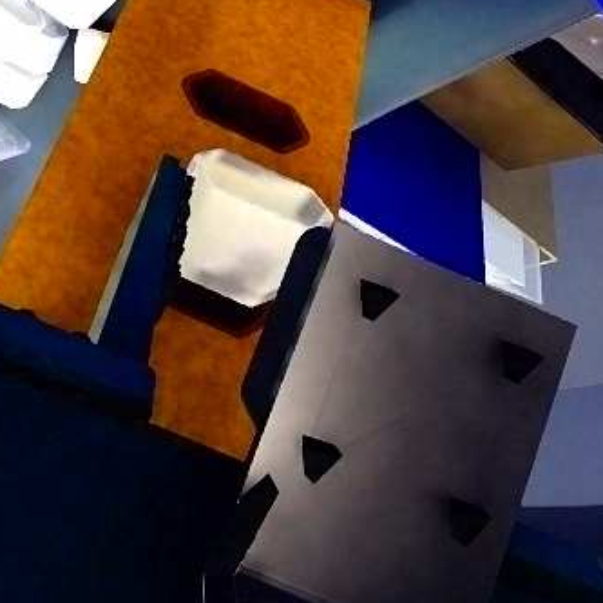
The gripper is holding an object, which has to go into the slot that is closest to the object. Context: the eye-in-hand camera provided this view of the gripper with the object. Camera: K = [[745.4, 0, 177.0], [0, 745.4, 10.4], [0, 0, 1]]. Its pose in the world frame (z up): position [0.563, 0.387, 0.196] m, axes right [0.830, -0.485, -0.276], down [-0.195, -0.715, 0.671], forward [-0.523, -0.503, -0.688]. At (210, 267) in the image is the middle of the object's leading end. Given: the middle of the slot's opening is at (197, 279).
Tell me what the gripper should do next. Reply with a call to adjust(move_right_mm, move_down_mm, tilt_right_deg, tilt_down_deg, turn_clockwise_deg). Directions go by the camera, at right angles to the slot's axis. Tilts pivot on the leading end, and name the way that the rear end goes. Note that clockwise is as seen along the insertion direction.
adjust(0.0, -0.4, -4, 15, 0)
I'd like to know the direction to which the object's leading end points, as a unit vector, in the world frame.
[-0.73, -0.63, 0.26]
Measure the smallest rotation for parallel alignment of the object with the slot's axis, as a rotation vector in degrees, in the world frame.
[10, -12, -1]
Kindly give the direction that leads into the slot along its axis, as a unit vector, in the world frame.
[-0.76, -0.65, 0.00]
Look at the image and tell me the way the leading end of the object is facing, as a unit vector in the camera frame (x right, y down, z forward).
[-0.37, 0.77, 0.52]
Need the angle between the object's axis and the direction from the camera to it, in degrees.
43.5°
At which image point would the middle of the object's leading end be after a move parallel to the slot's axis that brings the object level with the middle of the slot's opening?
(197, 281)
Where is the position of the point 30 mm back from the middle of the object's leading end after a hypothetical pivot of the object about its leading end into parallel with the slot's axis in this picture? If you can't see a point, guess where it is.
(258, 219)
